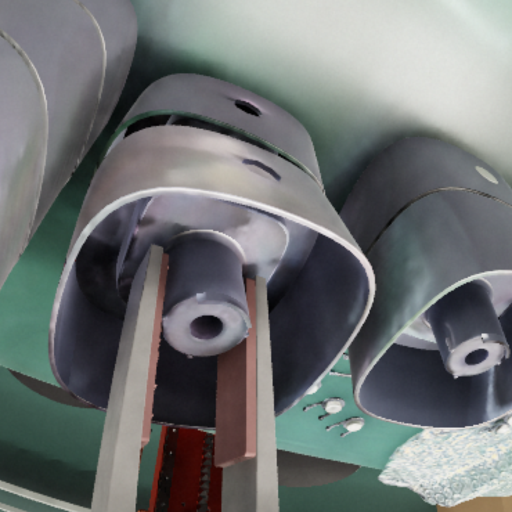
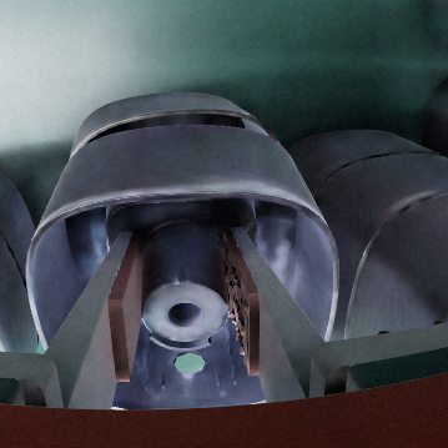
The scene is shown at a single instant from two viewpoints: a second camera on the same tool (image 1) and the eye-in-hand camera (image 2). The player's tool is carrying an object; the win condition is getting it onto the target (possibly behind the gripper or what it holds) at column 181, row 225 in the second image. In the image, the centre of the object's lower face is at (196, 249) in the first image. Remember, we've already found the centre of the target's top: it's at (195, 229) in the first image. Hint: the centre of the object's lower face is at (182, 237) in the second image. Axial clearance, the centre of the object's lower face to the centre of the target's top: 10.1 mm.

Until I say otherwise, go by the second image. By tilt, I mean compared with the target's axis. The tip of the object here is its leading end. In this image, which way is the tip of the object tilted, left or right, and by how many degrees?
Right, 10 degrees

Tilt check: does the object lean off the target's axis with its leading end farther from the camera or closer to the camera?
Closer

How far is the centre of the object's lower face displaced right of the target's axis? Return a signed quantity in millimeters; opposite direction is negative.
-1.4

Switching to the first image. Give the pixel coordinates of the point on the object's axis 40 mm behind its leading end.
(207, 333)

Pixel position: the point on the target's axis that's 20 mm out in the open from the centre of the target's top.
(188, 266)

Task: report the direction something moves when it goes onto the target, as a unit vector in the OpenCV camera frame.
[0.07, -0.67, 0.74]

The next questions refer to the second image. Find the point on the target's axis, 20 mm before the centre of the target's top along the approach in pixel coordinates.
(191, 250)

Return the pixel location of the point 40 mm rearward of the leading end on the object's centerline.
(185, 320)

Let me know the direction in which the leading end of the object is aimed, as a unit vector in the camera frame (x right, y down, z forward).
[-0.07, -0.39, 0.92]

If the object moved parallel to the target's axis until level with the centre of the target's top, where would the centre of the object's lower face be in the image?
(177, 225)

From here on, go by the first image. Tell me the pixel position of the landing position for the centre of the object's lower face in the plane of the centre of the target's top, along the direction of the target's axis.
(199, 231)

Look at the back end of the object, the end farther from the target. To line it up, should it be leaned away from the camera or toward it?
Away

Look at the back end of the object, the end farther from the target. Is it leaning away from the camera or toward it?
Toward it
